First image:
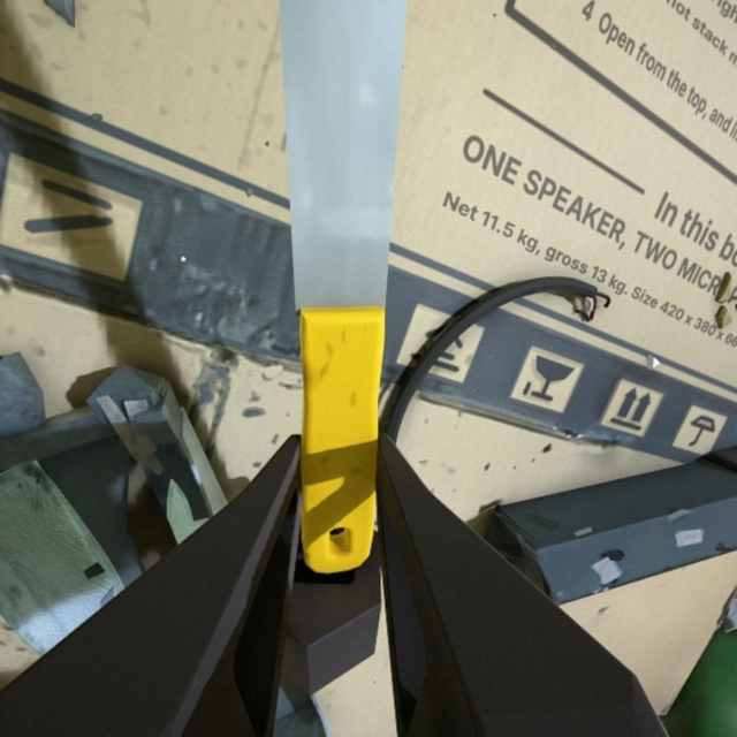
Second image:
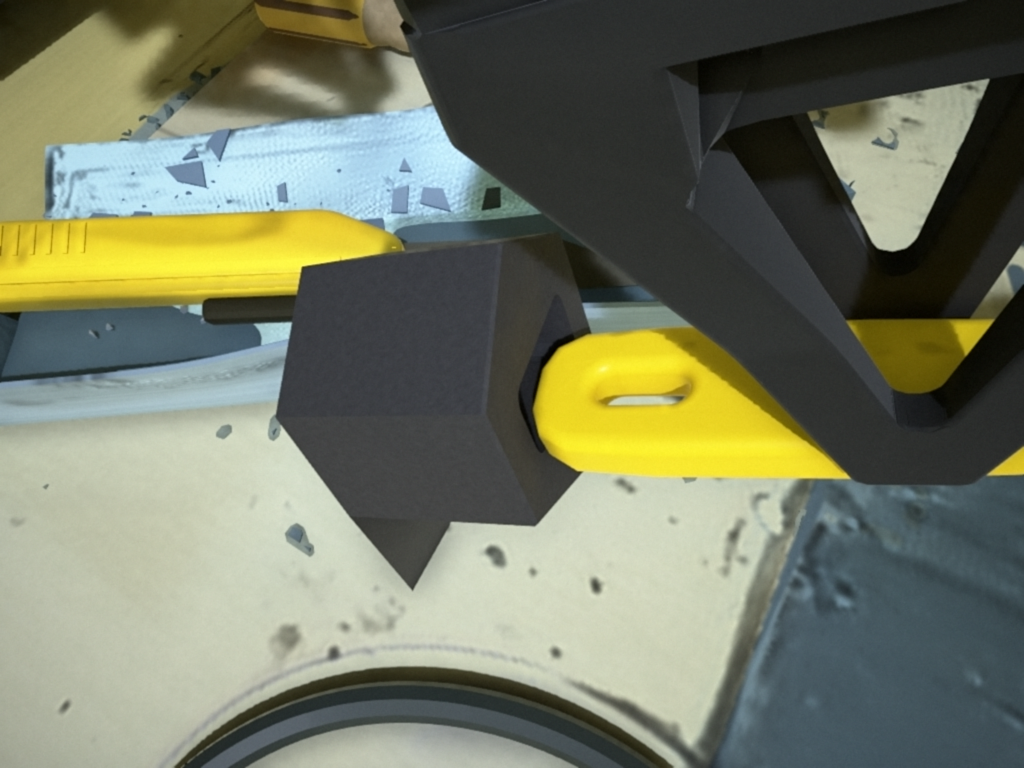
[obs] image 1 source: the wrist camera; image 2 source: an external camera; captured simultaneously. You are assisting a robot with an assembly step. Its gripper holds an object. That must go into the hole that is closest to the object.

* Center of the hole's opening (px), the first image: (317, 562)
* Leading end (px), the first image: (336, 561)
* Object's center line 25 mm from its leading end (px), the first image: (337, 517)
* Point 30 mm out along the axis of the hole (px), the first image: (316, 509)
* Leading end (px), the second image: (543, 401)
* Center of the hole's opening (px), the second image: (550, 370)
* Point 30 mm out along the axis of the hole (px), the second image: (726, 364)
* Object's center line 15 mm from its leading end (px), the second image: (630, 400)
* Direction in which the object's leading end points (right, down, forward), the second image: [-0.91, 0.02, 0.41]
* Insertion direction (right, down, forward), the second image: [-0.91, 0.03, 0.41]
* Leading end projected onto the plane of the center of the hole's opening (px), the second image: (541, 401)
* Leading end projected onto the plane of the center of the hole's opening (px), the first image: (336, 561)
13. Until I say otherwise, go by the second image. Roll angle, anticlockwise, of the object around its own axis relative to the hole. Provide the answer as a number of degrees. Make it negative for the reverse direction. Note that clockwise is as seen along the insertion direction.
11
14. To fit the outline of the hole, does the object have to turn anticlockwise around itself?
No
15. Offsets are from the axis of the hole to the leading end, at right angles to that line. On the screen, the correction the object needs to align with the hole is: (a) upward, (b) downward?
(a) upward
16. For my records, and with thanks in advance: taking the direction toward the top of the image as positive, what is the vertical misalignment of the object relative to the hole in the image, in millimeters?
-5 mm
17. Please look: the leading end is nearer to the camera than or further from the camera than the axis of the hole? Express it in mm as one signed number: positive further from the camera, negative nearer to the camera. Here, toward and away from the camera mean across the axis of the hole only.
-5
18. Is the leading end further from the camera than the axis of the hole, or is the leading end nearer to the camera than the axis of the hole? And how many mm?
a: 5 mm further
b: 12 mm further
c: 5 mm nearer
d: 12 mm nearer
c
